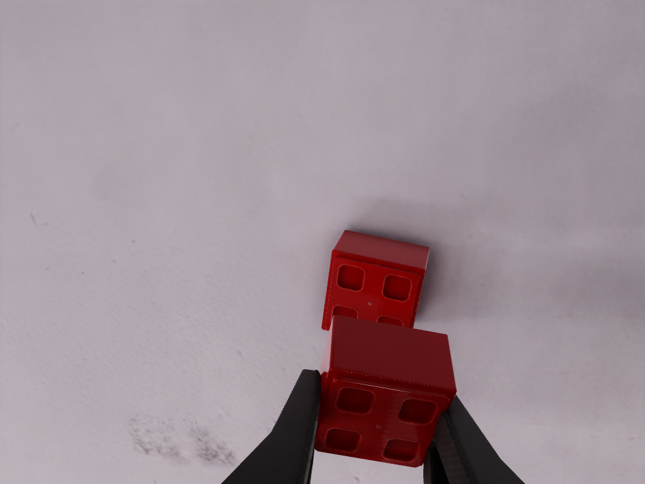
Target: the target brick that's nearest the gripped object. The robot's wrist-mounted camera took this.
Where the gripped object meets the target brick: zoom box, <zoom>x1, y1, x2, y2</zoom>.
<zoom>230, 180, 510, 460</zoom>
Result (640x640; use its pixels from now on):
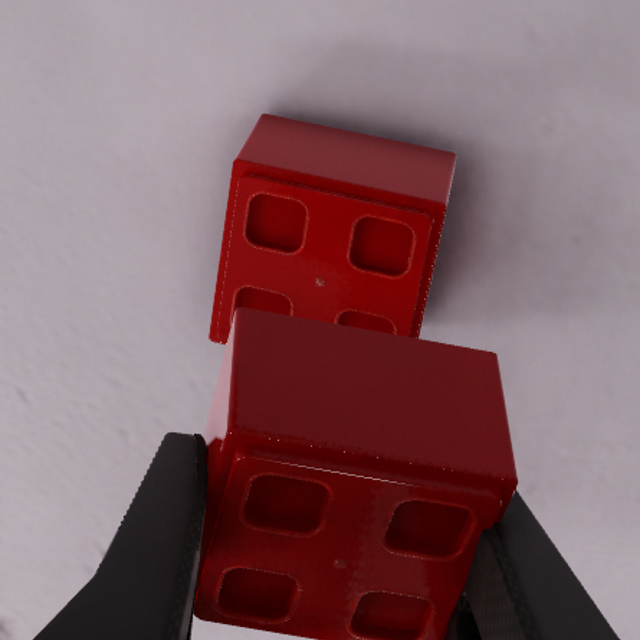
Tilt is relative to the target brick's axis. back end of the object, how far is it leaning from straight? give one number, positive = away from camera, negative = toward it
+9.7°
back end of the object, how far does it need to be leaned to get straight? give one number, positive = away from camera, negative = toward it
-9.7°
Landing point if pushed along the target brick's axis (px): x=372, y=293
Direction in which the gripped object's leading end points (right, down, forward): [0.06, -0.56, 0.82]
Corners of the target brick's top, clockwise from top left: x=237, y=173, x=435, y=216, x=399, y=387, x=213, y=342
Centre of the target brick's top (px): x=319, y=282
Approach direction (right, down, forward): [0.24, -0.37, 0.90]
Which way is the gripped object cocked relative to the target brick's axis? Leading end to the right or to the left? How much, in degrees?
12.5° left
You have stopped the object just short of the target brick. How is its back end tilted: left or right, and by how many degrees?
Right, 12.5°
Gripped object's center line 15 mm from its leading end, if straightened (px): x=316, y=496
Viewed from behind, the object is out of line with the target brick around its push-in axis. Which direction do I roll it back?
Counterclockwise
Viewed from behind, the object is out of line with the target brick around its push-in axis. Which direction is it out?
Clockwise
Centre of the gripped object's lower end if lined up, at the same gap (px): x=275, y=406
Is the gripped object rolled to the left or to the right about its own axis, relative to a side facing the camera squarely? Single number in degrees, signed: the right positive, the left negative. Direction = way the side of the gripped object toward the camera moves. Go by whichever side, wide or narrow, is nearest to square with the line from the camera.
14.2
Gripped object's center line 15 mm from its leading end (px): x=339, y=519
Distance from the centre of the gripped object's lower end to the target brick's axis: 7.7 mm
